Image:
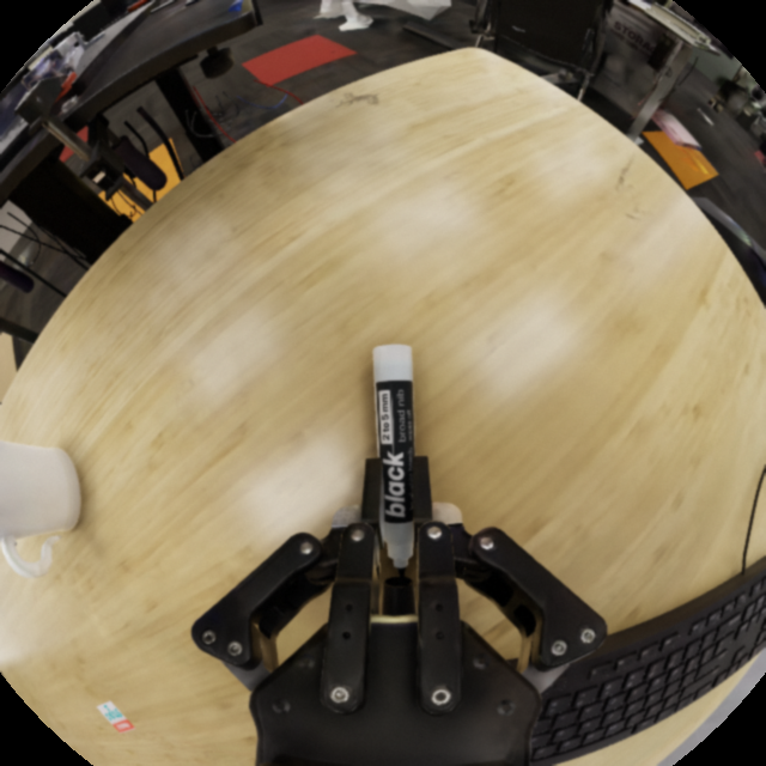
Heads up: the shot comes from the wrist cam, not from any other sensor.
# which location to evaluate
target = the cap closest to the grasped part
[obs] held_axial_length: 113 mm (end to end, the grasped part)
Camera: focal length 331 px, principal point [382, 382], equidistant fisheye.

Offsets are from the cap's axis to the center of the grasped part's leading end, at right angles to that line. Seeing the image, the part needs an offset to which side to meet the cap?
The left

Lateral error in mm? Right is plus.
1.5 mm

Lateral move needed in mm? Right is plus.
-1.5 mm

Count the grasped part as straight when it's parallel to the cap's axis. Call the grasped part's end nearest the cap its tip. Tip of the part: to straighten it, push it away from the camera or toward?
Toward

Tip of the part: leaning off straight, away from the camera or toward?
Away
